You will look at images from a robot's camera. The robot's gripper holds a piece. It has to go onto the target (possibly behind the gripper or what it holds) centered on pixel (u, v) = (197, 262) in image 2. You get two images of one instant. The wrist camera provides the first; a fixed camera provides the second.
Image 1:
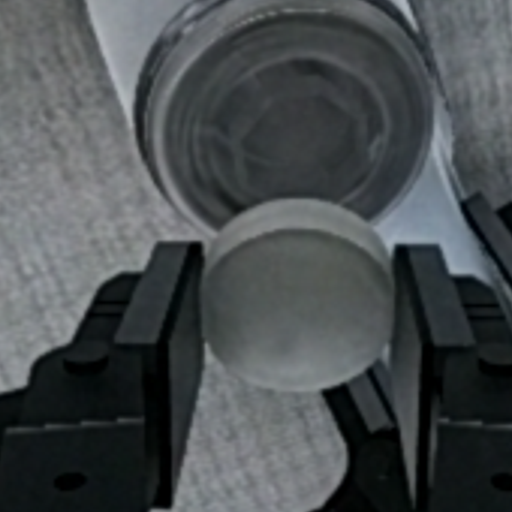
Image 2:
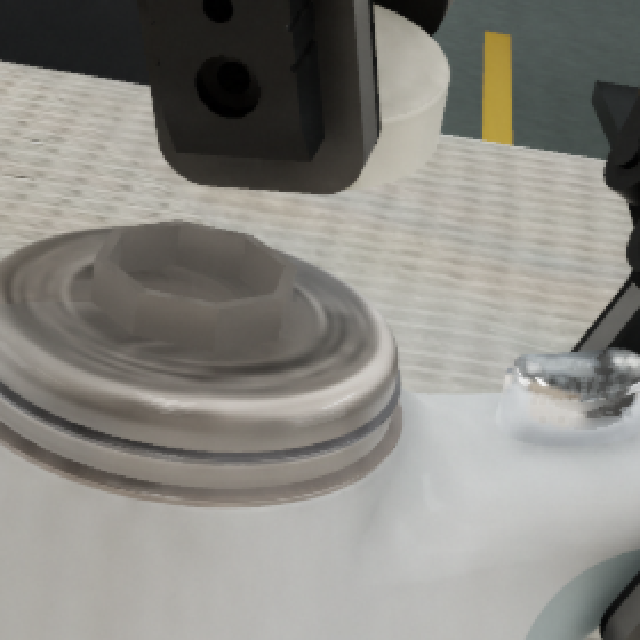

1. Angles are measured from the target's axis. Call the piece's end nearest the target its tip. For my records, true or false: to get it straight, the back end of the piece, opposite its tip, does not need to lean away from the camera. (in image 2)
False

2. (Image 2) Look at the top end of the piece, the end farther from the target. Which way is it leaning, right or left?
Left

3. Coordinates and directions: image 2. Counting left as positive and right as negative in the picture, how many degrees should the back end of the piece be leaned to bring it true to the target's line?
-2°

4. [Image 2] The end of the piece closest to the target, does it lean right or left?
It leans right.

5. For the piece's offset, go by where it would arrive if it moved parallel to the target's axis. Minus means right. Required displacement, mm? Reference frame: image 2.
9.8 mm

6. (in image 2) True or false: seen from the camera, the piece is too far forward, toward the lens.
True

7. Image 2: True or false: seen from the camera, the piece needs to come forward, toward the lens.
False

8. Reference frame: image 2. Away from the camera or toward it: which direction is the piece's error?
Toward the camera.
